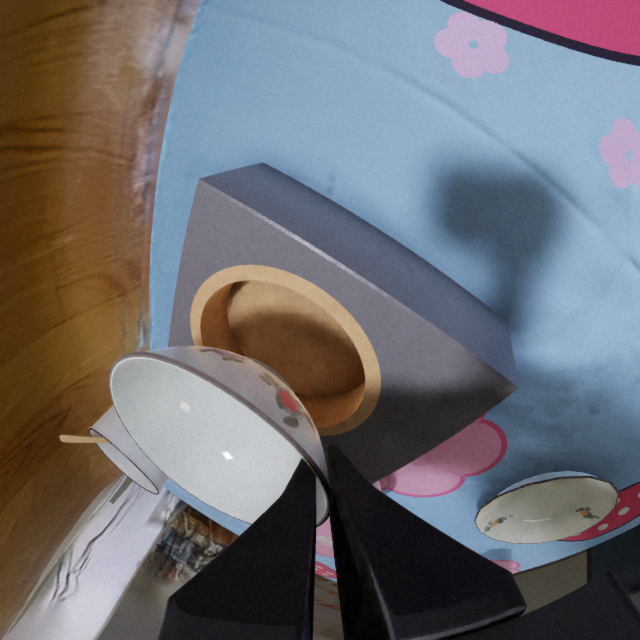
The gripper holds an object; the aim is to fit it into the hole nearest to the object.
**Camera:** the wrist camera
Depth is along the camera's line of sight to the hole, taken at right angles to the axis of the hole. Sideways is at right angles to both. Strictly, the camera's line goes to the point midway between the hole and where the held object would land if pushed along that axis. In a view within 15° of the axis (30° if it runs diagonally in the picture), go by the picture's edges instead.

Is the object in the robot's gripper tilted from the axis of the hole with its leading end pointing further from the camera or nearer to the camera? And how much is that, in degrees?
further, 3°

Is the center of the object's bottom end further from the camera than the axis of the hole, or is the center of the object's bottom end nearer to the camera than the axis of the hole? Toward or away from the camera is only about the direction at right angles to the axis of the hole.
further

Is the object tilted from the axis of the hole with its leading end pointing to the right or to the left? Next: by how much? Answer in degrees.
0°
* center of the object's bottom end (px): [254, 395]
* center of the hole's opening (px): [274, 365]
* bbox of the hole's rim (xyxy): [200, 280, 365, 427]
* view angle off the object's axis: 53°
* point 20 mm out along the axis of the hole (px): [250, 396]
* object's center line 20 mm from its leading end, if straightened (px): [228, 429]
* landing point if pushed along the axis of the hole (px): [269, 374]
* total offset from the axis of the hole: 7.2 mm
